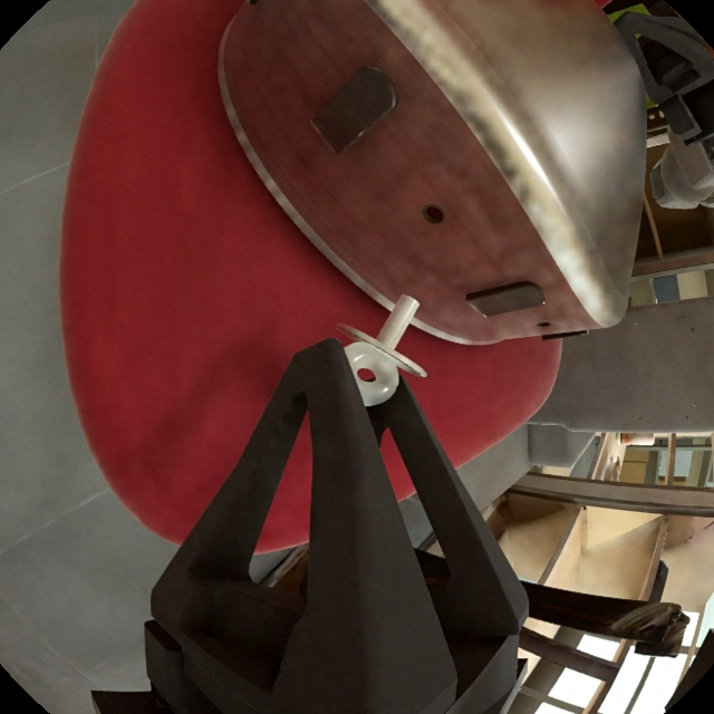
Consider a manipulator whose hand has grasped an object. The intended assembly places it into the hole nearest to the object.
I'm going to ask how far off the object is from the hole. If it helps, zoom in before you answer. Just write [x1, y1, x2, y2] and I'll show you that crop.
[230, 90, 530, 390]
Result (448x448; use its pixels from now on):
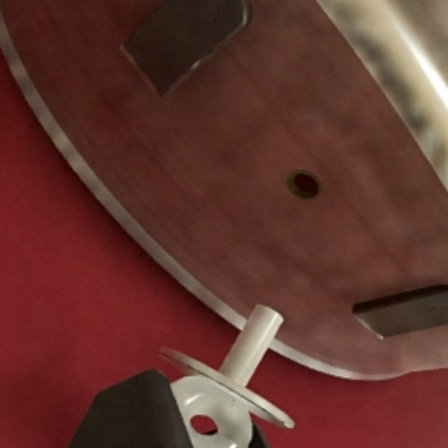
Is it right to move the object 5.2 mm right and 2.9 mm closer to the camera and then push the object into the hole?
No. That move goes the wrong way. Swing the object's tail end 3° right and 22° closer to the camera, pivoting on its leading end. Shift the object 5.2 mm left and 2.9 mm closer to the camera. Then guide it straight in.
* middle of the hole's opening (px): [303, 186]
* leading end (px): [269, 312]
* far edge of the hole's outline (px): [299, 195]
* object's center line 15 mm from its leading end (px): [228, 384]
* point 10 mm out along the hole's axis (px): [289, 212]
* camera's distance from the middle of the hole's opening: 10.9 cm
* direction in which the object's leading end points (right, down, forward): [0.50, -0.87, 0.01]
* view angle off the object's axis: 76°
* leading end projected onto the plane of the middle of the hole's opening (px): [320, 205]
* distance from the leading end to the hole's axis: 5.9 mm
